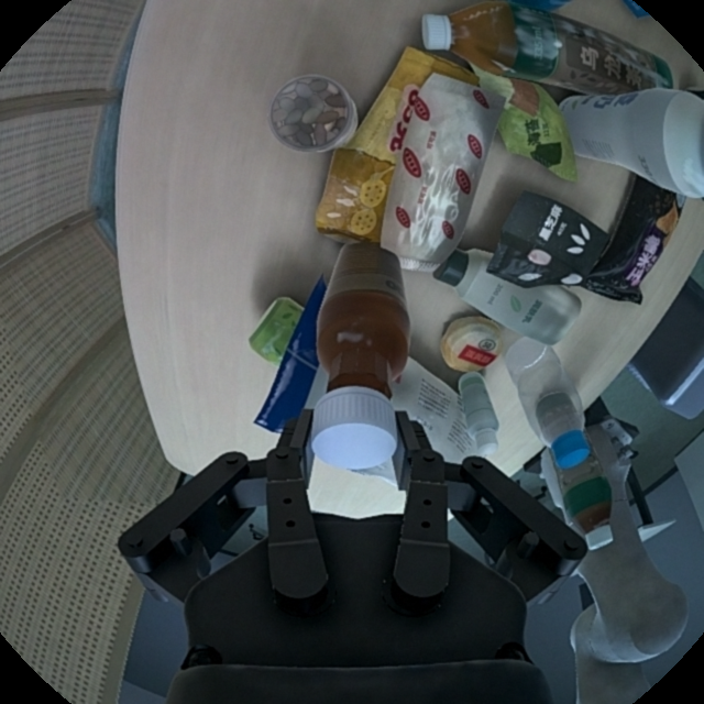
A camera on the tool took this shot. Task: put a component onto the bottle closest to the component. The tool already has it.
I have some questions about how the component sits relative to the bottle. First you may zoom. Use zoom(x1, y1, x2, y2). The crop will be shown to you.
zoom(260, 350, 410, 500)
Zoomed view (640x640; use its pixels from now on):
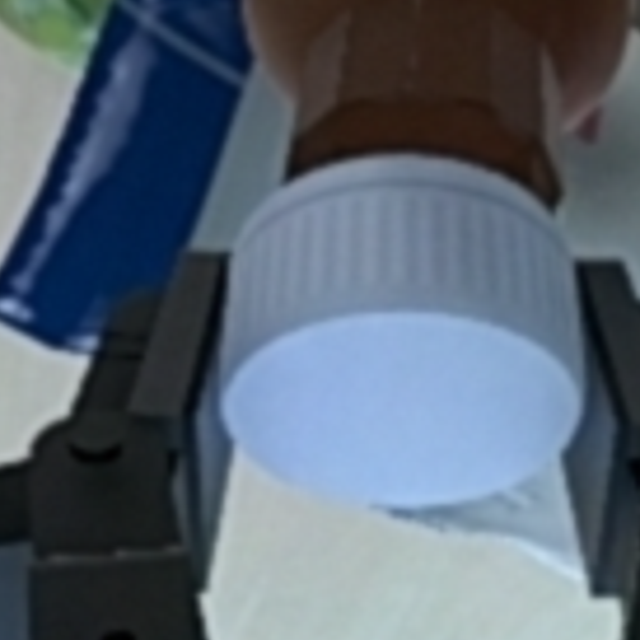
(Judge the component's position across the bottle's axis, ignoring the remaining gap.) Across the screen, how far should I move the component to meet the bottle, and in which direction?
1.4 mm to the right
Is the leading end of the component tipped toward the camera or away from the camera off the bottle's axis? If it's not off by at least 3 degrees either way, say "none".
none
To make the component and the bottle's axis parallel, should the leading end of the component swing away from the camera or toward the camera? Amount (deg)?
0 degrees
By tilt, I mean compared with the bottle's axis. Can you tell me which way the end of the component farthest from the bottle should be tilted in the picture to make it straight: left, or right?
Left
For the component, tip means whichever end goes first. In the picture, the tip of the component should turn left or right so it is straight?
right
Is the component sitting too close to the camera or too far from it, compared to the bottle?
Too far
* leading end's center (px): (401, 268)
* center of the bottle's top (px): (420, 193)
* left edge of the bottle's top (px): (280, 180)
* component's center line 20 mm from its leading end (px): (401, 414)
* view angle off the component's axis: 50 degrees
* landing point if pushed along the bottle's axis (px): (407, 211)
